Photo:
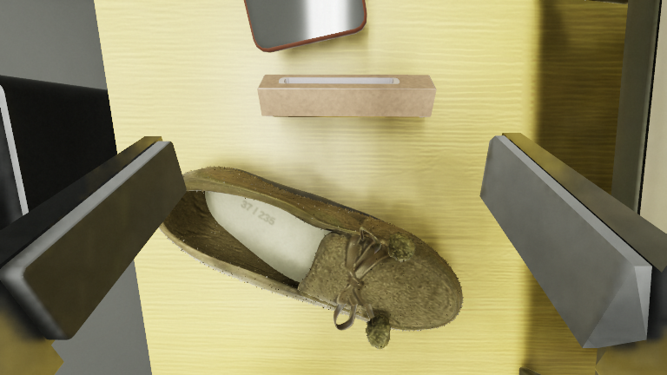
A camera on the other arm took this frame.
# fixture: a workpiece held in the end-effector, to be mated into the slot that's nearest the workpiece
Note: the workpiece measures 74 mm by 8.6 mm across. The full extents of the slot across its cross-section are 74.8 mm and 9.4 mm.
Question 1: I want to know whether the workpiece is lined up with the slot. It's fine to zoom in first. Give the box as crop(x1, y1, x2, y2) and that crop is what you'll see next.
crop(160, 0, 430, 270)
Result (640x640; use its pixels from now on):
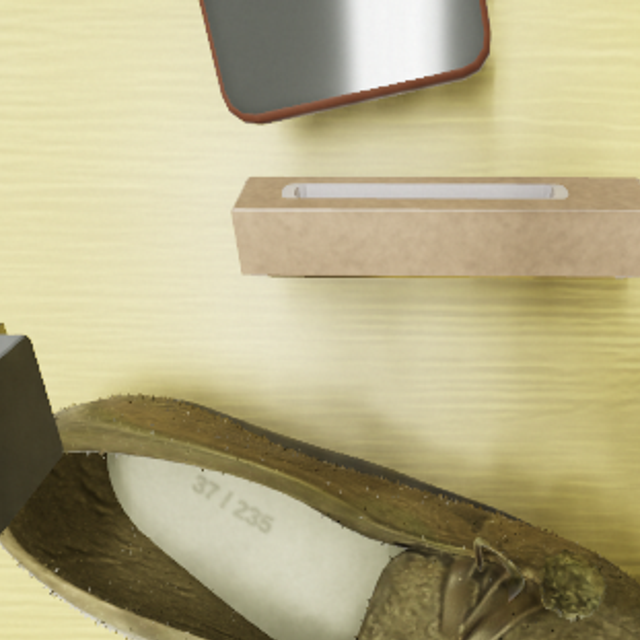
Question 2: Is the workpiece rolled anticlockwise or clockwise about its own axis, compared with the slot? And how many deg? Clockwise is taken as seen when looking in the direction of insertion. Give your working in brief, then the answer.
Across its leading end, its midline runs from (245, 128) to (481, 75)
Matched to the slot, that would run from (245, 128) to (481, 75)
So it's rolled about 0°
Final answer: 0 deg
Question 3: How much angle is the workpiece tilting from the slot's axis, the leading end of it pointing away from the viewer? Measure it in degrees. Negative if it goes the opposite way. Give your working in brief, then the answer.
If it were straight, the workpiece would be seen about 73° from end-on
It's seen about 100° from end-on
Its back end leans 100 - 73 = 27° away from the viewer, so its leading end points toward the viewer
Final answer: -27
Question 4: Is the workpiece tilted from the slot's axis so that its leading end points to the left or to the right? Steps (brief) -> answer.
Leading end at (361, 102)
10 mm back along its center line: (353, 62)
If it were straight, that would be at (359, 62)
The difference has a component of 6.4 px to the left
At about 3.78 px/mm, that's 6.4 / 3.78 = 1.7 mm
Its back end leans asin(1.7 / 10) = 10° that way, so its leading end points to the right
Final answer: Right
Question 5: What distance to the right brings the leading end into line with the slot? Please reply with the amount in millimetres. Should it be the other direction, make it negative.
17.0
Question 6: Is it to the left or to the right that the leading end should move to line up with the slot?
Right
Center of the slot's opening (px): (424, 191)
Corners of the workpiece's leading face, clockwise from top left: (241, 126), (481, 72), (481, 78), (249, 129)
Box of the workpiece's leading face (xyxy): [241, 72, 481, 129]
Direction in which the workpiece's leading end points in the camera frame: [0.19, 0.95, 0.25]
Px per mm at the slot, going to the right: 3.5
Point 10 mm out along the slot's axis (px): (424, 156)
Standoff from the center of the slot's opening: 23.8 mm
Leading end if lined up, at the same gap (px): (424, 104)
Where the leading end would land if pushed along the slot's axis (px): (365, 188)
